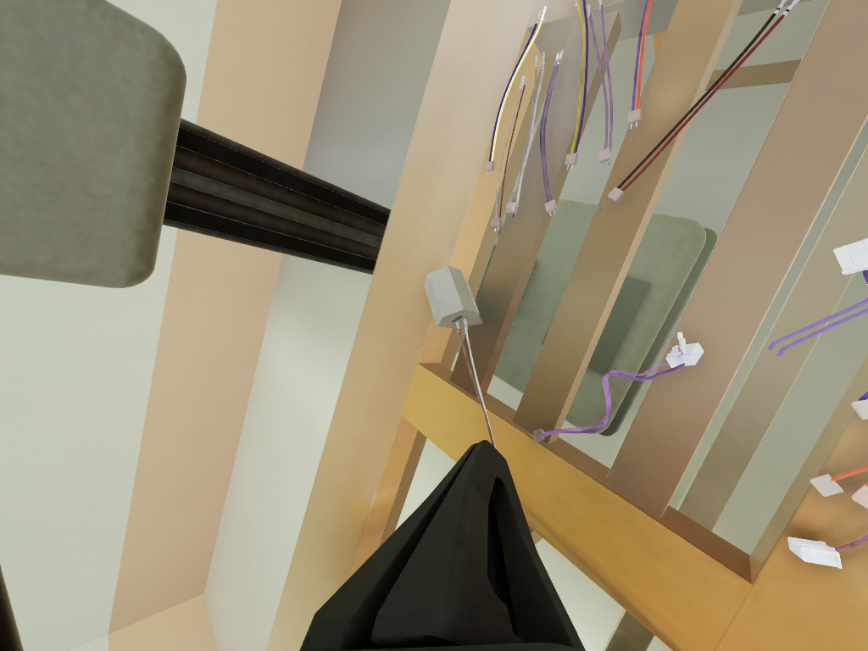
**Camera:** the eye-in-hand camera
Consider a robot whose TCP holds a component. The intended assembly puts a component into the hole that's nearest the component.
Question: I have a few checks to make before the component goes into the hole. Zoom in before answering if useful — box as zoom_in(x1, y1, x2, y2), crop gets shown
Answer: zoom_in(420, 290, 520, 390)
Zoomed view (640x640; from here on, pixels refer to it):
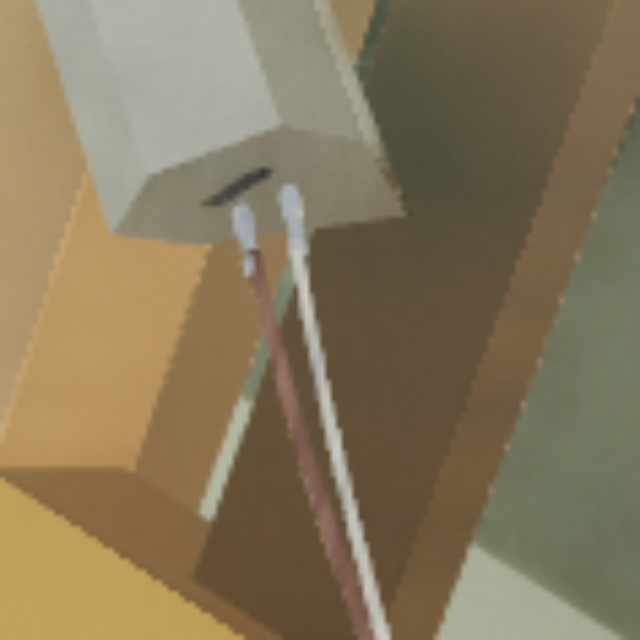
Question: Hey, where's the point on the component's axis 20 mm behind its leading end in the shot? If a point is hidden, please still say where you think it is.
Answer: (307, 380)
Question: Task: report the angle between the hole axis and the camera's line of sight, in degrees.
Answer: 69
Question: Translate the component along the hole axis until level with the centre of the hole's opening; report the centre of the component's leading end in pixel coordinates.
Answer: (250, 159)
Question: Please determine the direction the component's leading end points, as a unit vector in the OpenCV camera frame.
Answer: [-0.13, -0.76, 0.63]
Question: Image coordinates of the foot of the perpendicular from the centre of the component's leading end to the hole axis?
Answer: (249, 225)
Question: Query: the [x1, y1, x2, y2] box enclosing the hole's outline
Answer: [202, 168, 272, 207]
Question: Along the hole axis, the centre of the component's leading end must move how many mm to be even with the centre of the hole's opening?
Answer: 3.7 mm
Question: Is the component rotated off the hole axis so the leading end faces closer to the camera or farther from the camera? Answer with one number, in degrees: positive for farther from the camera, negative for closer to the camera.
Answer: 19
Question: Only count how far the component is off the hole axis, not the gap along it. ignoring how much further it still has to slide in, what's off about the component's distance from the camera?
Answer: it's too close
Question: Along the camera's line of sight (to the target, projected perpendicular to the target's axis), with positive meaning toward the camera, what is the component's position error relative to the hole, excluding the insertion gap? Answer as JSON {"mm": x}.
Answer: {"mm": 5.7}
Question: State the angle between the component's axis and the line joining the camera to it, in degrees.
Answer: 51
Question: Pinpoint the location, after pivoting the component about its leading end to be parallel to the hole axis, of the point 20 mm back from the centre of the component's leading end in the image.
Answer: (336, 405)
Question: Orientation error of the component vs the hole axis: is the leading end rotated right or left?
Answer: Right
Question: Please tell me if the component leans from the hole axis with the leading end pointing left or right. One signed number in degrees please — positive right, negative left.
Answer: 5
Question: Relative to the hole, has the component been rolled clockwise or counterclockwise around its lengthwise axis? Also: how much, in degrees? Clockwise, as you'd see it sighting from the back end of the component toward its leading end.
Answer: Hard to tell from this view: probably between 44° clockwise and 8° clockwise. A closer look or another angle would help.
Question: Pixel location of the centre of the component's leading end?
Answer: (263, 196)
